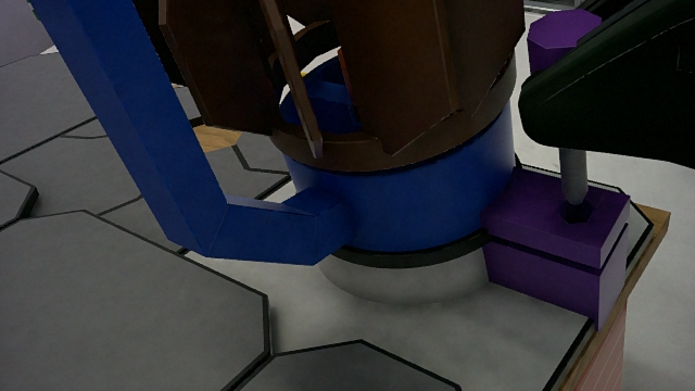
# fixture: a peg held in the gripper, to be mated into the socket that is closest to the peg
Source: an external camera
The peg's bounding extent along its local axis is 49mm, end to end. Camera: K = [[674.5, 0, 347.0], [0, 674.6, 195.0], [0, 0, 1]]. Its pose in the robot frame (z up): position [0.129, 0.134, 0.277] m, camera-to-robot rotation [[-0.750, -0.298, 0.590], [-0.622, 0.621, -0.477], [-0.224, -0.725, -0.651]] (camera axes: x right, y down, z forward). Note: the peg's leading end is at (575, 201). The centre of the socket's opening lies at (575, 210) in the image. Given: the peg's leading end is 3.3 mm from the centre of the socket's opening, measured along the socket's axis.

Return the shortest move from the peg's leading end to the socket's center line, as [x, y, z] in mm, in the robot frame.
[0.0, -0.2, 0.0]
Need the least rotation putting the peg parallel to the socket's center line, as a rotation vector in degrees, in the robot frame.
[2, -2, 0]
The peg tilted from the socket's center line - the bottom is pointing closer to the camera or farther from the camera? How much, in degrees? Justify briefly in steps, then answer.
If it were straight, the peg would be seen about 46° from end-on
It's seen about 45° from end-on
Its rear end leans 46 - 45 = 1° closer to the camera, so its bottom points farther from the camera
=> farther, 1 degree
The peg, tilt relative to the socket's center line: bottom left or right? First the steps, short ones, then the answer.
Bottom at (575, 201)
30 mm back along its center line: (569, 103)
If it were straight, that would be at (575, 101)
The difference has a component of 5.8 px left
At about 4.84 px/mm, that's 5.8 / 4.84 = 1.2 mm
Its rear end leans asin(1.2 / 30) = 2° that way, so its bottom points right
=> right
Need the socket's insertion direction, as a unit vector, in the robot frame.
[0.00, 0.00, -1.00]
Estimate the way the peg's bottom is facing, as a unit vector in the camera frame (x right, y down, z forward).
[0.27, 0.71, 0.65]
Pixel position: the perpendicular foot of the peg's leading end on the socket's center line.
(575, 200)
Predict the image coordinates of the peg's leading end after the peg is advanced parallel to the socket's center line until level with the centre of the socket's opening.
(575, 210)
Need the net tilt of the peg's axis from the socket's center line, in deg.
3 degrees
